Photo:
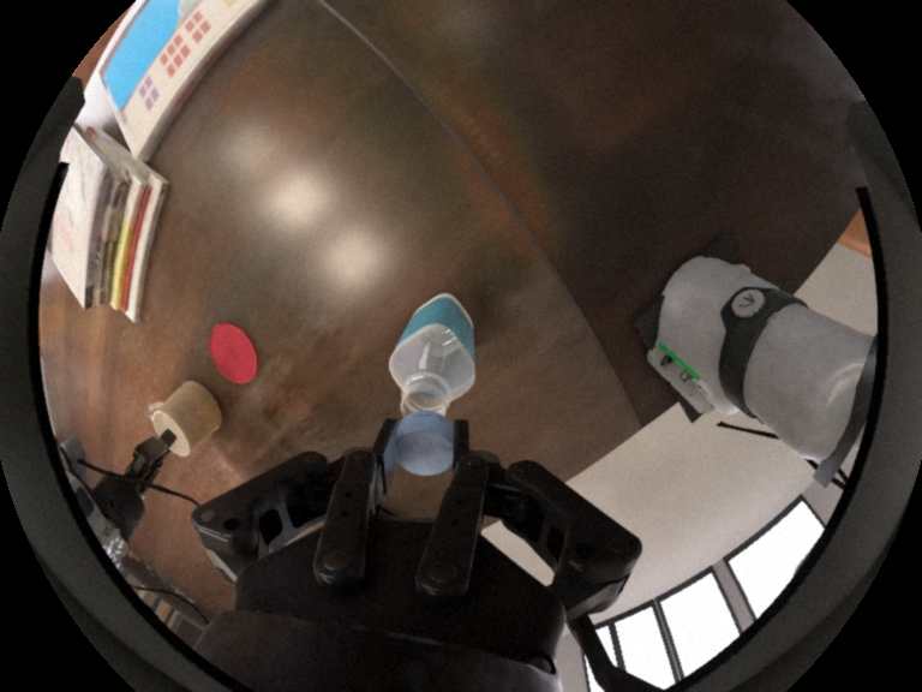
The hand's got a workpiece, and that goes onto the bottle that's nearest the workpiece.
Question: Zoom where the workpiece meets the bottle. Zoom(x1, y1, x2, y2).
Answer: zoom(360, 330, 490, 460)
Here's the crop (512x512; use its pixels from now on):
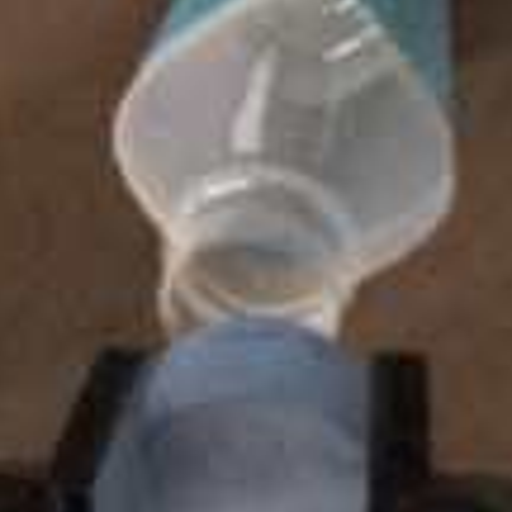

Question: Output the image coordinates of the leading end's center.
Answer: (262, 413)

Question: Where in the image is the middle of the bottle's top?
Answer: (248, 313)

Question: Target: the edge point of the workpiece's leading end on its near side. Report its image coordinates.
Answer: (282, 316)

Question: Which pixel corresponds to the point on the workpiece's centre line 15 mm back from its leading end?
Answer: (252, 485)

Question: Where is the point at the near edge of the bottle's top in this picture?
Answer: (263, 237)

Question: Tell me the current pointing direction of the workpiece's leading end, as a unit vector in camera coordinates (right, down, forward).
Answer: [-0.01, -0.35, 0.93]

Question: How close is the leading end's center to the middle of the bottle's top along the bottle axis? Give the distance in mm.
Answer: 24.0 mm

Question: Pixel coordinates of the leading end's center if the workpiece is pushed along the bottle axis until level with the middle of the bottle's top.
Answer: (280, 312)

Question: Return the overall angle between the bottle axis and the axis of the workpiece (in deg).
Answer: 3.0°
